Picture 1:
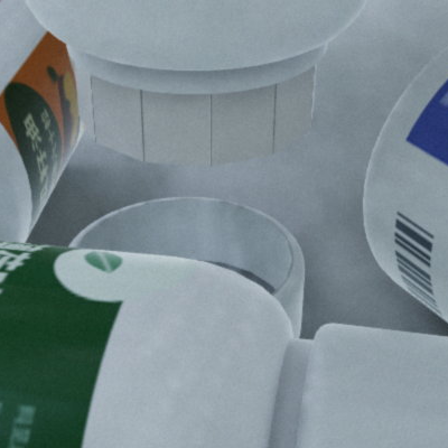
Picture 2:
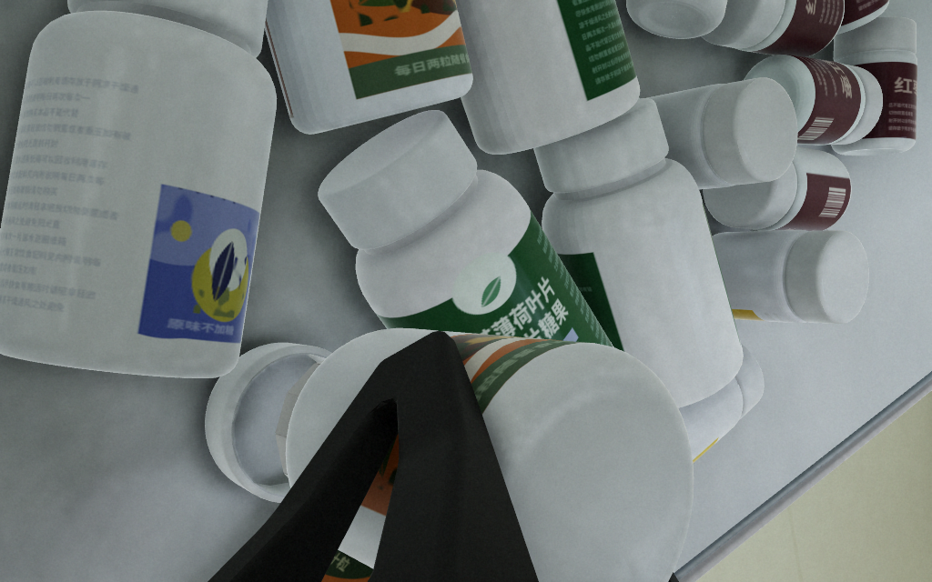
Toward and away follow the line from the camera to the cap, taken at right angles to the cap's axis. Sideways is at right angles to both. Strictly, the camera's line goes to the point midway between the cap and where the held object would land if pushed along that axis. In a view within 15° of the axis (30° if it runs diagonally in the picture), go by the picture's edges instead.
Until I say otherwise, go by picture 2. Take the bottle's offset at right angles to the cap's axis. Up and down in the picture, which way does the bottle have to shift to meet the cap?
Down
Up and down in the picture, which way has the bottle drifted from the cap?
Up
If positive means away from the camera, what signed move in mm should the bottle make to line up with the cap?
+2.9 mm
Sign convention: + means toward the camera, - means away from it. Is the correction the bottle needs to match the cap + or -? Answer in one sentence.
The correction is -.
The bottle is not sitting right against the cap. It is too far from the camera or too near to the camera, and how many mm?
Too near to the camera, by 2.9 mm.
